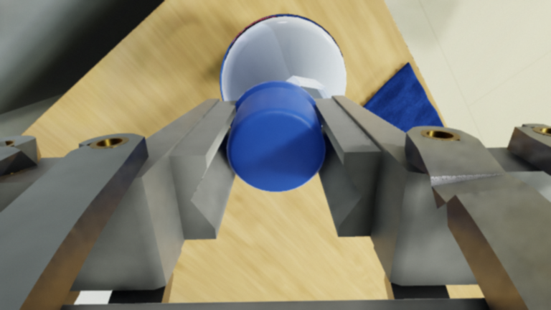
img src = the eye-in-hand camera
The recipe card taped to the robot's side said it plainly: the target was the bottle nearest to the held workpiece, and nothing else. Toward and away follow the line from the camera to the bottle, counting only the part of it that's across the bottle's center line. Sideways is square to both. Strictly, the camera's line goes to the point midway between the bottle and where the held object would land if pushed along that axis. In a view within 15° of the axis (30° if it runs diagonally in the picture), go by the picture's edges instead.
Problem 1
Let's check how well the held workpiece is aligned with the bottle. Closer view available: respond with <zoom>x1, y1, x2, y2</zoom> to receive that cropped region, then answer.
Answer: <zoom>140, 20, 370, 250</zoom>
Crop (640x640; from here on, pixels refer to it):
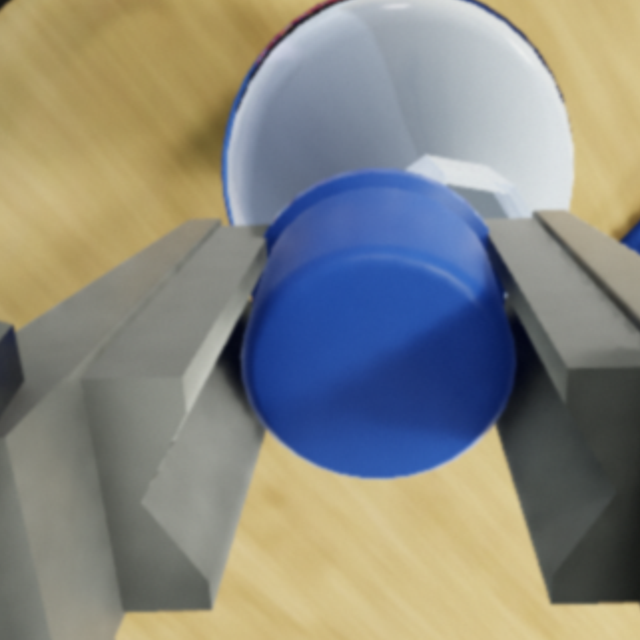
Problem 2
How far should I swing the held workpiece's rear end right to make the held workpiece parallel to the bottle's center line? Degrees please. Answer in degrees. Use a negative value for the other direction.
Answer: +8
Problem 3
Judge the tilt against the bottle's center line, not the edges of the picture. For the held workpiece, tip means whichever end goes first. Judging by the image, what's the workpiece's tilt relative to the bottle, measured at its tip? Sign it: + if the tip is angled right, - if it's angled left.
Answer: 8°
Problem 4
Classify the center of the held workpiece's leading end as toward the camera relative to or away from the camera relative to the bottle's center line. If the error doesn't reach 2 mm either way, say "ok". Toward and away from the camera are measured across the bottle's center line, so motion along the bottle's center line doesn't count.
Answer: toward
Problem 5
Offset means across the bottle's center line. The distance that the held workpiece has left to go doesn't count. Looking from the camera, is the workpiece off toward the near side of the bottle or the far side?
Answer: Near side
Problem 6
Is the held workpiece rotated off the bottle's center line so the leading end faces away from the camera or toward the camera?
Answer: toward
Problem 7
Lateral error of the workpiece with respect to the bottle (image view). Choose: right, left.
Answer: Left
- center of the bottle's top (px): (460, 264)
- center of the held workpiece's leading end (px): (378, 292)
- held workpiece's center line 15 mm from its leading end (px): (378, 346)
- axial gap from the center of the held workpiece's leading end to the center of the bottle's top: 14.1 mm
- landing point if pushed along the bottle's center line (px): (369, 264)
